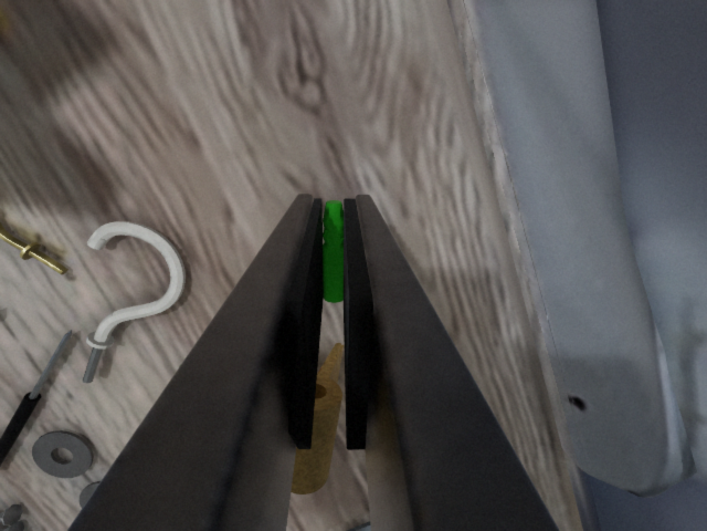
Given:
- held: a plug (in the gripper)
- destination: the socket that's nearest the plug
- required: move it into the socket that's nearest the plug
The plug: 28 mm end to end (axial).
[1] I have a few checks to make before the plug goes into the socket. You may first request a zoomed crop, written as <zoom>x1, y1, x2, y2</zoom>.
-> <zoom>150, 160, 400, 410</zoom>
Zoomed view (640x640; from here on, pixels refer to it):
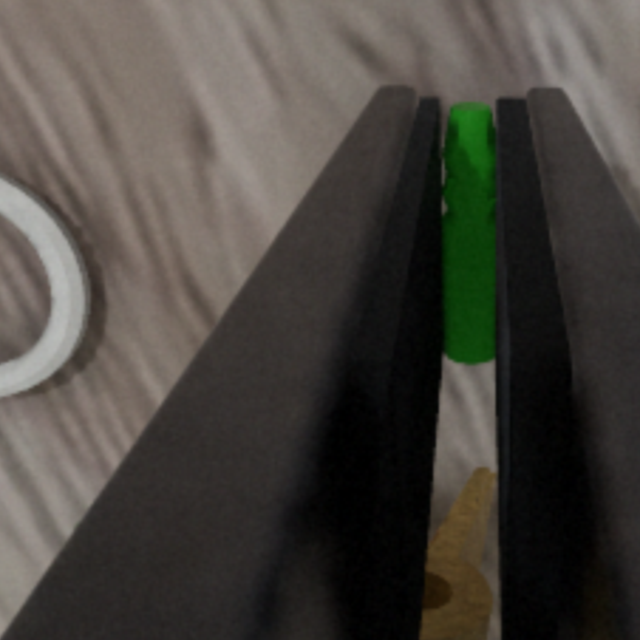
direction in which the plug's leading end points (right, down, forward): [-0.02, 0.91, 0.41]

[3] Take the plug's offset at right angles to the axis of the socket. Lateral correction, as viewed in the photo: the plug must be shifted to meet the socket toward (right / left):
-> Left

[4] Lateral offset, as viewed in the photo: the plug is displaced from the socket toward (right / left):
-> Right
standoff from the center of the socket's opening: 32 mm
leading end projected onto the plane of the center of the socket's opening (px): (434, 591)

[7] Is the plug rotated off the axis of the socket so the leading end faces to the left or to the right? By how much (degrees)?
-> 8° right
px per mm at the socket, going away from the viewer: 5.1
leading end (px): (472, 349)
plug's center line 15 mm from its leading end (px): (471, 227)
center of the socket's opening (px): (421, 590)
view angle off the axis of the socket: 54°
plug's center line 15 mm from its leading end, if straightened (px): (492, 222)

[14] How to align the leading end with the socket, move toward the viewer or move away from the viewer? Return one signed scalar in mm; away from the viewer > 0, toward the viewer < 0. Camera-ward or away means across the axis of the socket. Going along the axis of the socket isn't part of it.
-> 0

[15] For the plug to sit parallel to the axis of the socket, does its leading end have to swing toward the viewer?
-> yes

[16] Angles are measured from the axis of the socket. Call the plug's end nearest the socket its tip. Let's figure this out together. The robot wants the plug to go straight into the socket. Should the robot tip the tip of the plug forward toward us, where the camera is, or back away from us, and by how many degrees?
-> Forward toward us, 10 degrees.
